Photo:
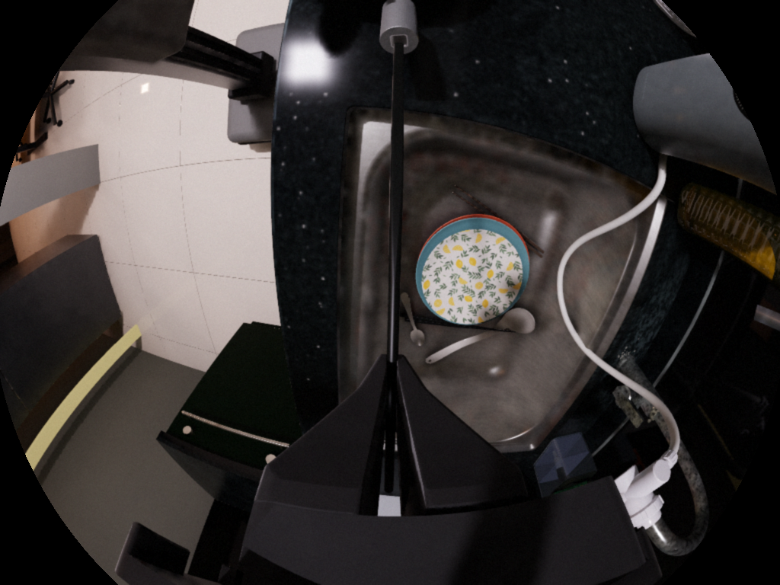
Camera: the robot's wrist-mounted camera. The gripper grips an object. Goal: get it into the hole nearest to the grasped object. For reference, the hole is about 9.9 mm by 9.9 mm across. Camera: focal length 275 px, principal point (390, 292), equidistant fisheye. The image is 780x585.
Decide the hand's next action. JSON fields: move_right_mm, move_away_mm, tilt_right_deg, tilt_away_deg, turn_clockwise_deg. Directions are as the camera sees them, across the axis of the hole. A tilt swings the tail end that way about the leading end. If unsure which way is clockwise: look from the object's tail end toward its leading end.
{"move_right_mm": 0.3, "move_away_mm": 4.0, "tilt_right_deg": 0, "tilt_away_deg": 1, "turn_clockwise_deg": -12}
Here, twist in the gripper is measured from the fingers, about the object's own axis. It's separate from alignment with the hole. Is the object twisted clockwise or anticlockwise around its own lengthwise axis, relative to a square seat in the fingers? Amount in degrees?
Hard to tell from this view: probably between 17° clockwise and 20° anticlockwise. A closer look or another angle would help.
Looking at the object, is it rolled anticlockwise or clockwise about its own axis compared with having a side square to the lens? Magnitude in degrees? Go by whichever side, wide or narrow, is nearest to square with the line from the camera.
Can't tell exactly from this view: somewhere between 13° clockwise and 23° anticlockwise. A closer look or another angle would help.
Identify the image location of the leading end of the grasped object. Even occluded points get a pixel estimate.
(398, 45)
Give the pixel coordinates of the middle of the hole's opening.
(399, 41)
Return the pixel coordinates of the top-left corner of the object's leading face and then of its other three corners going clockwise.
(394, 41), (403, 42), (402, 49), (393, 48)
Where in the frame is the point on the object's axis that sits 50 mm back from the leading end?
(397, 94)
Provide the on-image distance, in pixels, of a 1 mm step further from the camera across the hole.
1.1
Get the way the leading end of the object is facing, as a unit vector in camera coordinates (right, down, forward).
[0.02, -1.00, 0.09]
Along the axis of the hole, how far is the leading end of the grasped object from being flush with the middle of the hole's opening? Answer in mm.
11.5 mm
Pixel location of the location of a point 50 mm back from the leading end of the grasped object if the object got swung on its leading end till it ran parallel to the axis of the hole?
(398, 95)
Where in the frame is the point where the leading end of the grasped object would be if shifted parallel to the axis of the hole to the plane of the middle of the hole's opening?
(398, 36)
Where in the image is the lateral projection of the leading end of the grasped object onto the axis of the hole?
(399, 50)
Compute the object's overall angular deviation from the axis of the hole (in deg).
1°
